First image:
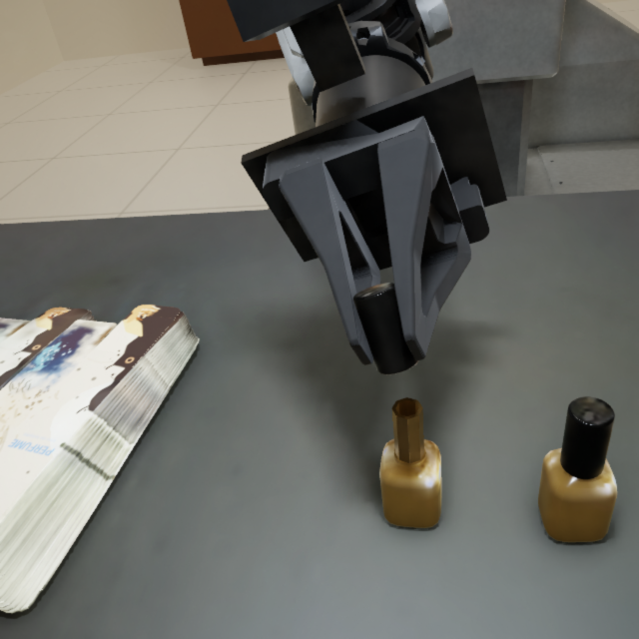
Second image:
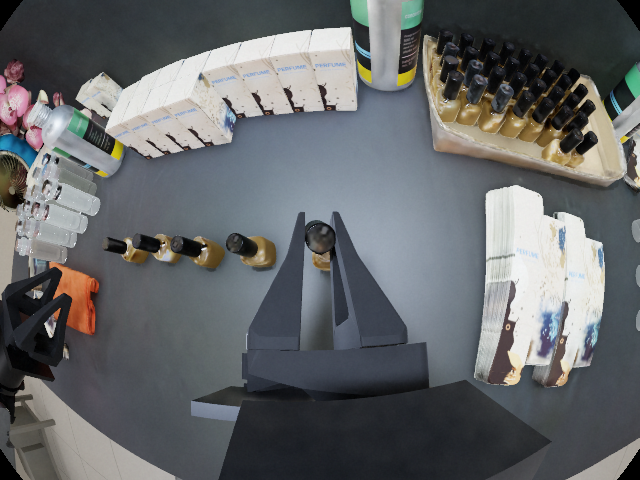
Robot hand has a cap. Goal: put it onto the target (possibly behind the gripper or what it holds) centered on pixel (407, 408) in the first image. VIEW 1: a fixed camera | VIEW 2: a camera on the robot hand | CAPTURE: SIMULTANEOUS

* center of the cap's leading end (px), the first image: (398,365)
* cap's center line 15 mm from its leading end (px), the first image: (386,327)
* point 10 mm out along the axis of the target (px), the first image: (406,389)
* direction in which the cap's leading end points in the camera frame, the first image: [0.33, 0.92, 0.23]
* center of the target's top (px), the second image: (320,246)
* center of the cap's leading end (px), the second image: (316,232)
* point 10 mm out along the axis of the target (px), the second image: (317,244)
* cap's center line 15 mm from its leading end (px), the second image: (318,235)
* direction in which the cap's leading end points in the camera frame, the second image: [-0.09, -0.12, 0.99]
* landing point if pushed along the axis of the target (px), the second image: (323,240)
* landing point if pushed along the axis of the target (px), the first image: (402,415)

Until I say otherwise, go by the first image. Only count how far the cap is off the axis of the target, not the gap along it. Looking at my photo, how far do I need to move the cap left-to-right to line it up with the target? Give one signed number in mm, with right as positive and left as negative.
+2.2 mm

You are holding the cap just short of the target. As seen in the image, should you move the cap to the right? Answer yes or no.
Yes

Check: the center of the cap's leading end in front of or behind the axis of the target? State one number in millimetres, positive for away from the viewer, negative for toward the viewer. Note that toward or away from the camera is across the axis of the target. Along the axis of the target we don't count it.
-3.9

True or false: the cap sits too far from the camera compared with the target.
False

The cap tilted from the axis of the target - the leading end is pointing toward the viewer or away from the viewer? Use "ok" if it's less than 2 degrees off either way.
toward

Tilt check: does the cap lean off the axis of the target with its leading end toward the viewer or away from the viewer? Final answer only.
toward

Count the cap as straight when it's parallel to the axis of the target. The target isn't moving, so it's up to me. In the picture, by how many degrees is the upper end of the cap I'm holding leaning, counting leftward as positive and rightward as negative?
13.9°

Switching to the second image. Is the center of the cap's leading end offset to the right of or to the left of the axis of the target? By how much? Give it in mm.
right, 2.0 mm

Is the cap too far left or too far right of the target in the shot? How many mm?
Right, 2.0 mm
